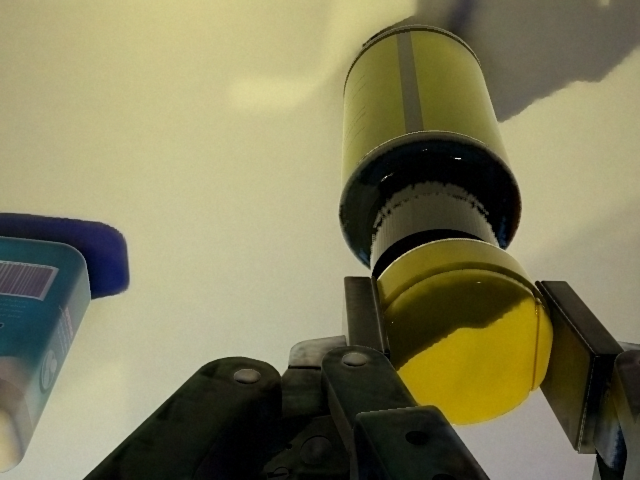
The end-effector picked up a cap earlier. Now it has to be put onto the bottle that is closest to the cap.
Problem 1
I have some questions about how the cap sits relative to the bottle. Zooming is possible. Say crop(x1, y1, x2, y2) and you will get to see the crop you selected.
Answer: crop(340, 190, 580, 430)
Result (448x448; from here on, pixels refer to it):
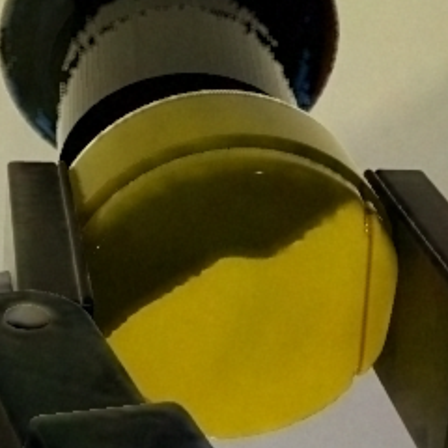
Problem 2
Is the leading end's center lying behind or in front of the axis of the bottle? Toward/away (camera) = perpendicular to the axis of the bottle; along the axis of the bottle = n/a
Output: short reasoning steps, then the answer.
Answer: Leading end at (206,231), bottle at (181,171)
Gap along the axis ≈ 9.9 mm
Pushed straight on, it lands at (199,179)
Its miss has a component of 9.4 px away from the viewer
Scale that way ≈ 5.76 px/mm
Offset = 9.4 / 5.76 = 1.6 mm
So: Behind
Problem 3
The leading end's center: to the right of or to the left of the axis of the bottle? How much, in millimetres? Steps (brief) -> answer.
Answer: Leading end at (206,231), bottle at (181,171)
Gap along the axis ≈ 9.9 mm
Pushed straight on, it lands at (199,179)
Its miss has a component of 16.2 px to the right
Scale that way ≈ 7.74 px/mm
Offset = 16.2 / 7.74 = 2.1 mm
So: Right, 2.1 mm
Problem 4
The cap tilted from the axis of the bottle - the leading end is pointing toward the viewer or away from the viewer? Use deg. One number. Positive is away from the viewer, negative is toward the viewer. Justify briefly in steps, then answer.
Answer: If it were straight, the cap would be seen about 44° from end-on
It's seen about 34° from end-on
Its rear end leans 44 - 34 = 10° toward the viewer, so its leading end points away from the viewer
So: +10
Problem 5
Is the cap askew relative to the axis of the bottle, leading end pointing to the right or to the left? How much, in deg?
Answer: Left, 6°
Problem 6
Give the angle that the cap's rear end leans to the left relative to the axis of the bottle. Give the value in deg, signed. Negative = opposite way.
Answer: -6
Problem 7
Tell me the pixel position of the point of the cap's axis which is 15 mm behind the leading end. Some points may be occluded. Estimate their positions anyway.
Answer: (229,301)
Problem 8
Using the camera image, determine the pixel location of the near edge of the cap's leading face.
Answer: (185,92)
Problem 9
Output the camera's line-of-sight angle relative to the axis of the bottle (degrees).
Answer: 41°
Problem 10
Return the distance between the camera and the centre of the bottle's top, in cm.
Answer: 17.9 cm
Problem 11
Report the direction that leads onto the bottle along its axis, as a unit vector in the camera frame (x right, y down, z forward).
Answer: [0.05, -0.61, 0.79]
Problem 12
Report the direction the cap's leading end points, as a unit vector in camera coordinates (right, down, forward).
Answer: [-0.02, -0.45, 0.89]
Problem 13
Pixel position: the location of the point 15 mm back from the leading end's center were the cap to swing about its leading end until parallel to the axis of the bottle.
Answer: (218,319)
